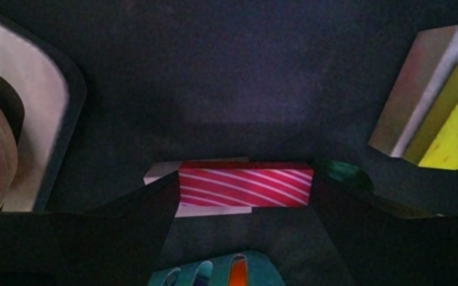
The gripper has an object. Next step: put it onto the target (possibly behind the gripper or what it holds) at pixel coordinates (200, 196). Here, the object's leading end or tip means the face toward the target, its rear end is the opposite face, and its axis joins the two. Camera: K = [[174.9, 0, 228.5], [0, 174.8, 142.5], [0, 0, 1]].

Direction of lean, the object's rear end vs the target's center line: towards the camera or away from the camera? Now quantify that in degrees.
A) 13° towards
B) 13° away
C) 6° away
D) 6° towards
D
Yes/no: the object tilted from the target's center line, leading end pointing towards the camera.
No
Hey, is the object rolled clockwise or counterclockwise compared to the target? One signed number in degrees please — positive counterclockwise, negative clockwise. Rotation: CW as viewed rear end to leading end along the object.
-5
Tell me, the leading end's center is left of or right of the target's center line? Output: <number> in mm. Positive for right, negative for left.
+28
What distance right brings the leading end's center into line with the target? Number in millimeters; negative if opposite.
-28
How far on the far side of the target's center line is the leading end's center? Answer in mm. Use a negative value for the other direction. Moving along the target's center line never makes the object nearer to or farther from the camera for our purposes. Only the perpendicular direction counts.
-18
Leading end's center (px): (243, 179)
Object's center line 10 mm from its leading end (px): (245, 188)
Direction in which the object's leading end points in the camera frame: [-0.01, -0.31, 0.95]
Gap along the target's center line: 4 mm
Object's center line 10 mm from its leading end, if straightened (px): (245, 190)
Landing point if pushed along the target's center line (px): (243, 175)
